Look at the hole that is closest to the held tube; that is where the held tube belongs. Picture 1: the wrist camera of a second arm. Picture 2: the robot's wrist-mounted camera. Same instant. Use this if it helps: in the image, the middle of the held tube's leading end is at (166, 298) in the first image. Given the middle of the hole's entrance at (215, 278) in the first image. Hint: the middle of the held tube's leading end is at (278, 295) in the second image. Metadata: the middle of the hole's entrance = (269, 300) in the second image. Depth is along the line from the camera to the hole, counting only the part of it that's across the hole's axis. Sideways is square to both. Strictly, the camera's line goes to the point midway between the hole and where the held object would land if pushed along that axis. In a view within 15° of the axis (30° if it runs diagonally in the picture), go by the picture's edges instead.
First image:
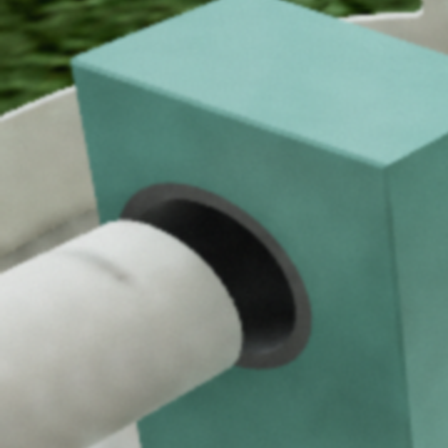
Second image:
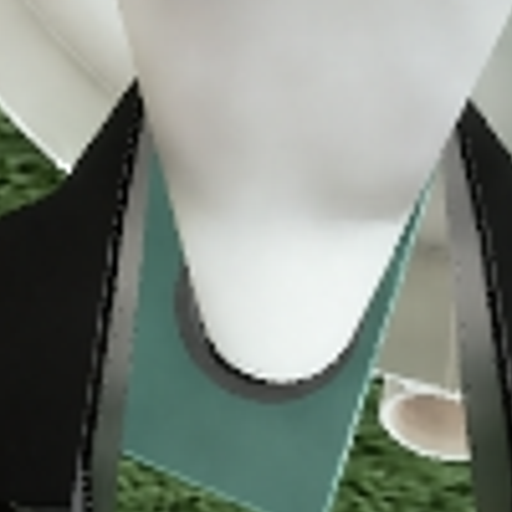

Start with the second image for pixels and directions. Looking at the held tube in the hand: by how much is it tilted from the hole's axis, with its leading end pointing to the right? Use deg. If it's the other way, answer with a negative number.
-3.2

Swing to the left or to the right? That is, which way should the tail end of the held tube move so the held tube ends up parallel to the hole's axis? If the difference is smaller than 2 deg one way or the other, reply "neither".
left

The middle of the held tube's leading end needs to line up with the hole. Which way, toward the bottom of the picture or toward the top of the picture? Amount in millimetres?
0 mm
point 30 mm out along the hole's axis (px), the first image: (70, 358)
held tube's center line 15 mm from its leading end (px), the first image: (90, 338)
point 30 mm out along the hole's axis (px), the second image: (260, 277)
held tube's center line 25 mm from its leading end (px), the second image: (280, 275)
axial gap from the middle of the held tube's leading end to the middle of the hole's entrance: 8 mm
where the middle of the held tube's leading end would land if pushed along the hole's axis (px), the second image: (280, 301)
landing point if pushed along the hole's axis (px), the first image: (204, 277)
